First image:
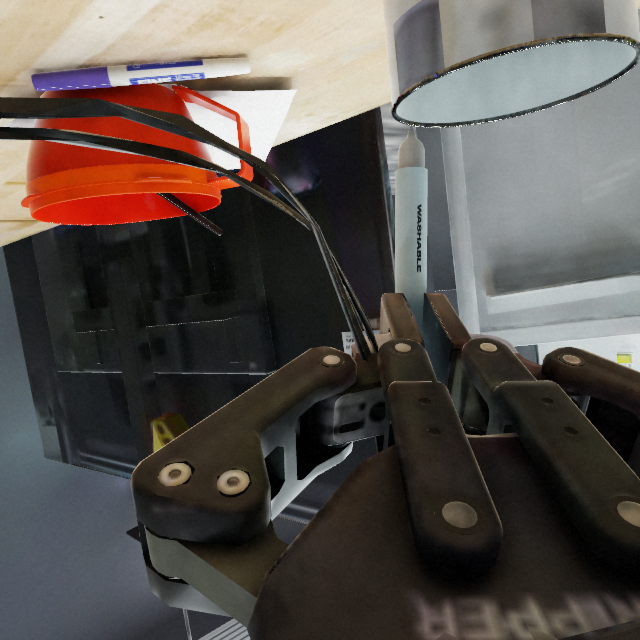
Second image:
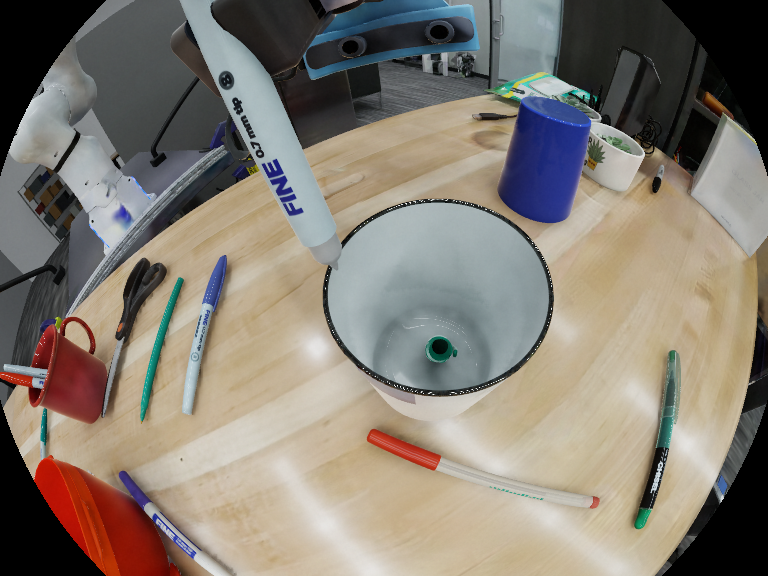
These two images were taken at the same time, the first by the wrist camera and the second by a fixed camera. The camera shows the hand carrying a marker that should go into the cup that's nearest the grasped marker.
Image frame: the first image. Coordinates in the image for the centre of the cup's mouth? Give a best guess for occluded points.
(506, 92)

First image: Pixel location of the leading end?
(411, 126)

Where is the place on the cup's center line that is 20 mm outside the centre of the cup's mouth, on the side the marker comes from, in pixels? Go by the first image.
(511, 156)

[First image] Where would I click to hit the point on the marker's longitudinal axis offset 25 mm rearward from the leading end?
(410, 201)

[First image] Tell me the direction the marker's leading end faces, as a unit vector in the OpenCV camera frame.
[0.00, -1.00, -0.04]

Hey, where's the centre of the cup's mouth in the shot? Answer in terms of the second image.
(440, 274)

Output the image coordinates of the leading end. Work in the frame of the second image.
(337, 269)

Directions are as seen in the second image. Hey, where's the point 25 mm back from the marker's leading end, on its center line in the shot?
(301, 202)

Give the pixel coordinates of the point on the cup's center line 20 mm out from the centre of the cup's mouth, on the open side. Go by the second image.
(443, 226)

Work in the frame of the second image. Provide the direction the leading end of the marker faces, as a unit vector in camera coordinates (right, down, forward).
[0.23, 0.61, 0.76]

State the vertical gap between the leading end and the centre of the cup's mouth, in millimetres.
5.2

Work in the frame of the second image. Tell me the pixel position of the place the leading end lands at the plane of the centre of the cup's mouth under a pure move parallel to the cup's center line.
(341, 279)

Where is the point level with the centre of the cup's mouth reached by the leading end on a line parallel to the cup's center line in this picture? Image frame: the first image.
(409, 109)

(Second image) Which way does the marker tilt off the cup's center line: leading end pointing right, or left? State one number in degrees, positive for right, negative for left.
6

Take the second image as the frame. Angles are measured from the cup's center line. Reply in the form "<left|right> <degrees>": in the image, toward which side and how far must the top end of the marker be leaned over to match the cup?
right 6

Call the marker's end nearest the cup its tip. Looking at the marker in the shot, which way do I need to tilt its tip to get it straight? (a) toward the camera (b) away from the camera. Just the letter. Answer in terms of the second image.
b

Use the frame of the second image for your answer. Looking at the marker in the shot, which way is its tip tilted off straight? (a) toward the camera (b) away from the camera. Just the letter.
a

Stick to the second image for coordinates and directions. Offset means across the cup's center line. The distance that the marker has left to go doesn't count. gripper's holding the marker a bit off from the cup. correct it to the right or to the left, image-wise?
to the right

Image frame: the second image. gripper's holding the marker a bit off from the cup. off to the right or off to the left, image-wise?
to the left

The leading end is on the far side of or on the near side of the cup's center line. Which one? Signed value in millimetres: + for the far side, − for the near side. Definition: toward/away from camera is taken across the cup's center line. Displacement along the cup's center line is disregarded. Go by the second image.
4.8

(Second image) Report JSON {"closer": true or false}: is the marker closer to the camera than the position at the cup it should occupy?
{"closer": false}
